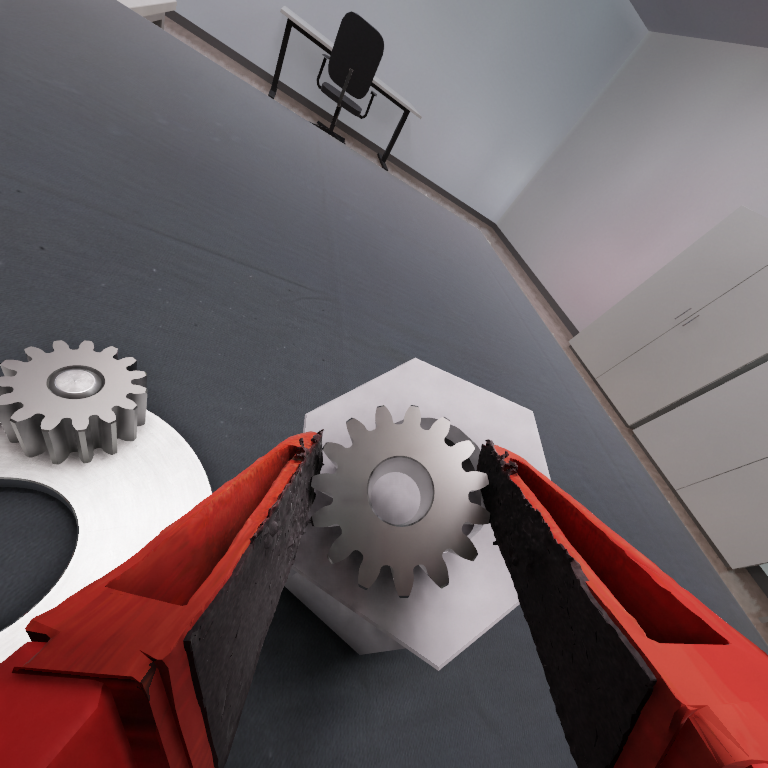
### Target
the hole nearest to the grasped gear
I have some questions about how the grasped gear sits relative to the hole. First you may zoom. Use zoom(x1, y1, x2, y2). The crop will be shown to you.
zoom(240, 420, 550, 730)
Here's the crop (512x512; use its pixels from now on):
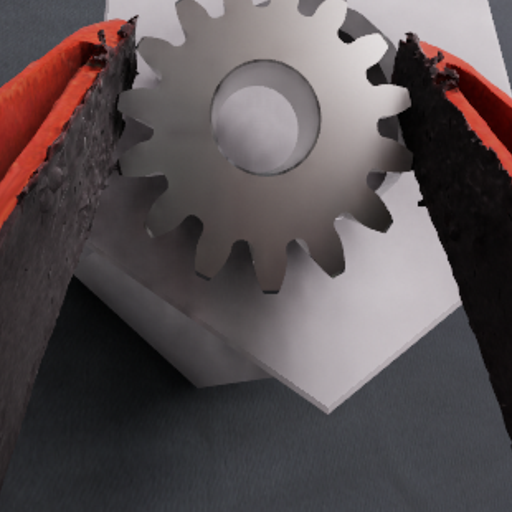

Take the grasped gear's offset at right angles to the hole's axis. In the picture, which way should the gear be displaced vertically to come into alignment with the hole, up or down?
Up

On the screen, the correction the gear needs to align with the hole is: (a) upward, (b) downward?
(a) upward

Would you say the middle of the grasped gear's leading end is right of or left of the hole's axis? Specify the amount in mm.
Left, 10.0 mm

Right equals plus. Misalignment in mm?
-10.0 mm

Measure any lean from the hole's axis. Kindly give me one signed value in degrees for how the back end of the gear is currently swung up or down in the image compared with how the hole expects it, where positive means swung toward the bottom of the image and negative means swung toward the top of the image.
+6°

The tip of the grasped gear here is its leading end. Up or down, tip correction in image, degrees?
Down 6°

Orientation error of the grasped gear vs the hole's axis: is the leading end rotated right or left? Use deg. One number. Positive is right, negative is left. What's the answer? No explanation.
-1
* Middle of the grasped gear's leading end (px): (257, 128)
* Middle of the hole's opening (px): (304, 98)
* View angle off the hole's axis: 14°
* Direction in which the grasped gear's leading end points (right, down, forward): [-0.01, 0.40, 0.92]
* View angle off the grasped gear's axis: 5°

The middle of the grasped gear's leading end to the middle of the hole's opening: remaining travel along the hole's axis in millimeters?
Unclear from nearly end-on: probably 2 to 14 mm. A side view would help.
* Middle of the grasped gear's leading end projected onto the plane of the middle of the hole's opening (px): (255, 134)
